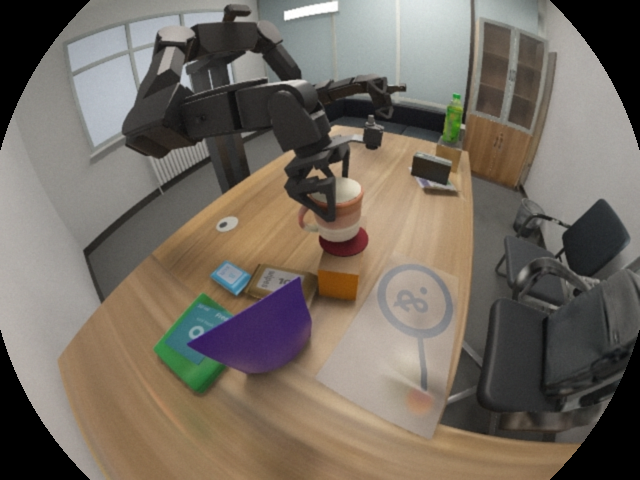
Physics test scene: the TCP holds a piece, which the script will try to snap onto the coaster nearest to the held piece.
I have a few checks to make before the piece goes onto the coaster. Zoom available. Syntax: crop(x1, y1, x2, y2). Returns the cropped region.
crop(280, 180, 380, 280)
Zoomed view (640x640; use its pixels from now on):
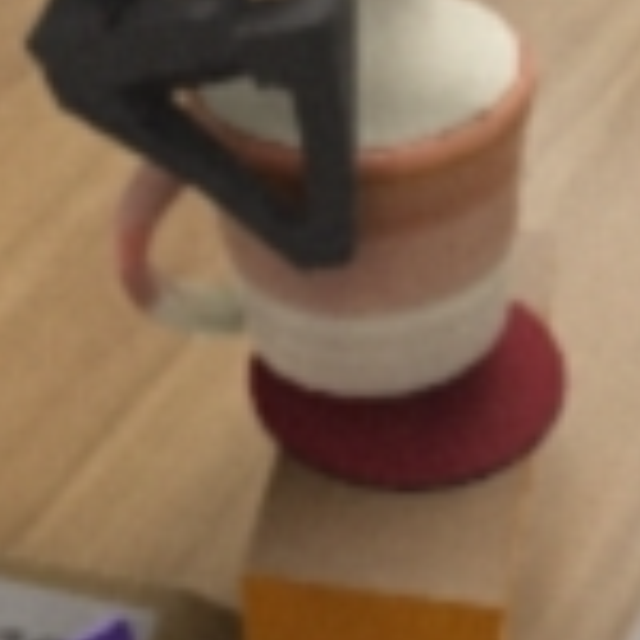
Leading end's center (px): [375, 308]
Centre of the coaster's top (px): [407, 368]
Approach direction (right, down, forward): [0.06, 0.72, 0.69]
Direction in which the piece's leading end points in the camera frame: [0.11, 0.73, 0.68]
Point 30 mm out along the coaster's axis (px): [408, 287]
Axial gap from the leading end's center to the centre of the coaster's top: 13.5 mm
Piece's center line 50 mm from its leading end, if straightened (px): [374, 163]
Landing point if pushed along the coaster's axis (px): [376, 343]

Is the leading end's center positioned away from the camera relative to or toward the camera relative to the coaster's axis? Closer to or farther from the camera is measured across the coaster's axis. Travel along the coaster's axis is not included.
Away

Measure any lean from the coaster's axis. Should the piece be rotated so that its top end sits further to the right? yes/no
yes

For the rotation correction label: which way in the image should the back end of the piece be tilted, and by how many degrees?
Right, 3°

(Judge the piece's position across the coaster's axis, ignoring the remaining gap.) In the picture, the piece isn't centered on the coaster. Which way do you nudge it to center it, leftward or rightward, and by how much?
Rightward, 9.0 mm

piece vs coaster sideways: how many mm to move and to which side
9.0 mm, right
